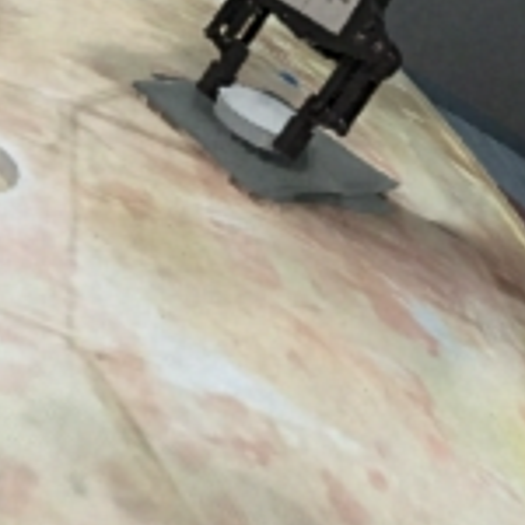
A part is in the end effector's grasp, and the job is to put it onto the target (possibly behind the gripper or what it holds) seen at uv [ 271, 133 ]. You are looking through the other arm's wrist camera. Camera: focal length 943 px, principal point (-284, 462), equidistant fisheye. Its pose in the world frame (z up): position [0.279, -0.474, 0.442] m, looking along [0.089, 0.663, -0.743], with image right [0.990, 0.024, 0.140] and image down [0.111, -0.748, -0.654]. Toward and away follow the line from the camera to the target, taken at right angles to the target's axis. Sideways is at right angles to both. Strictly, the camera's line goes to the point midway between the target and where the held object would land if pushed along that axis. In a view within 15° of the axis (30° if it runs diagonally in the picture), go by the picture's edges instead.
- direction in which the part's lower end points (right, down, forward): [-0.08, 0.64, 0.76]
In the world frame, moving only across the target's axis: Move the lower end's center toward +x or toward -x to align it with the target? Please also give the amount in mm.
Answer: Hard to tell from this view: probably between 9.0 mm +x and 19.0 mm +x. A closer look or another angle would help.
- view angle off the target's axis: 73 deg
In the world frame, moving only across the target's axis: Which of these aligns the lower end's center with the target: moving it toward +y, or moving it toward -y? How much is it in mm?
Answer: Hard to tell from this view: somewhere between 1.0 mm +y and 13.0 mm +y. I'd look again from closer, or from another side.
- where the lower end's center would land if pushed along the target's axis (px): (254, 134)
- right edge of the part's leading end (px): (301, 151)
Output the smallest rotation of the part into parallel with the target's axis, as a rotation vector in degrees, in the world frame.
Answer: [-1, 3, 0]
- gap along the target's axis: 4.3 mm
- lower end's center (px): (258, 127)
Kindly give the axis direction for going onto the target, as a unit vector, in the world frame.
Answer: [0.00, 0.00, -1.00]
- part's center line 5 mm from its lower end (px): (262, 119)
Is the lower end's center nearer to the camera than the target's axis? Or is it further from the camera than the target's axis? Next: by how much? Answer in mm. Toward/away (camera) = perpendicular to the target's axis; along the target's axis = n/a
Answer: Can't tell exactly from this view: probably between 36.0 mm nearer and 8.0 mm nearer. A closer look or another angle would help.
